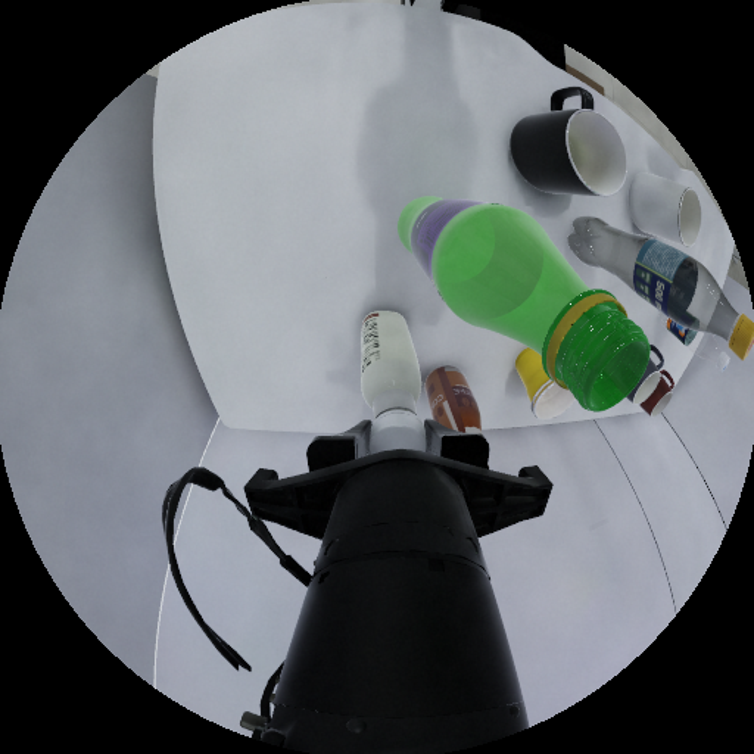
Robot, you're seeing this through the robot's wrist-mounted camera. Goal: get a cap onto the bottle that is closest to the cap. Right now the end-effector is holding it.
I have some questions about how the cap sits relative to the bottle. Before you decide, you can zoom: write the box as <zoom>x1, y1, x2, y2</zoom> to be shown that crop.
<zoom>320, 350, 470, 500</zoom>
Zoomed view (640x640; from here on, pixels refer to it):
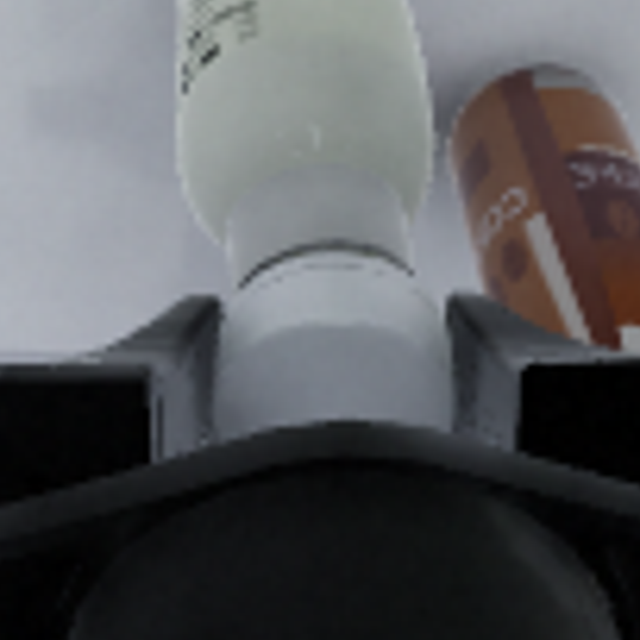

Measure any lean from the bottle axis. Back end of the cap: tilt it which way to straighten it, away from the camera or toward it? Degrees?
Away from the camera, 16°

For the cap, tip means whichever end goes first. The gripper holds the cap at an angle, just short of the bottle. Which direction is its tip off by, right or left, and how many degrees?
Right, 4 degrees

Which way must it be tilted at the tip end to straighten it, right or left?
left

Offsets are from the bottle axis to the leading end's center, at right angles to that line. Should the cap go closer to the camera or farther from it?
Farther

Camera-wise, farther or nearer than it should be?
Nearer

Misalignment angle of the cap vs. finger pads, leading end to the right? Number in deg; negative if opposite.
0
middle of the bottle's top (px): (326, 305)
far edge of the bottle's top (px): (334, 362)
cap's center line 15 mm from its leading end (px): (333, 408)
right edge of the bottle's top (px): (420, 292)
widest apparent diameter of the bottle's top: 188 px
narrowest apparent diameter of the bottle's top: 121 px
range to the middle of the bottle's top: 20.0 cm
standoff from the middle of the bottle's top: 13 mm
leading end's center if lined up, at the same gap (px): (334, 365)
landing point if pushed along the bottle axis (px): (325, 292)
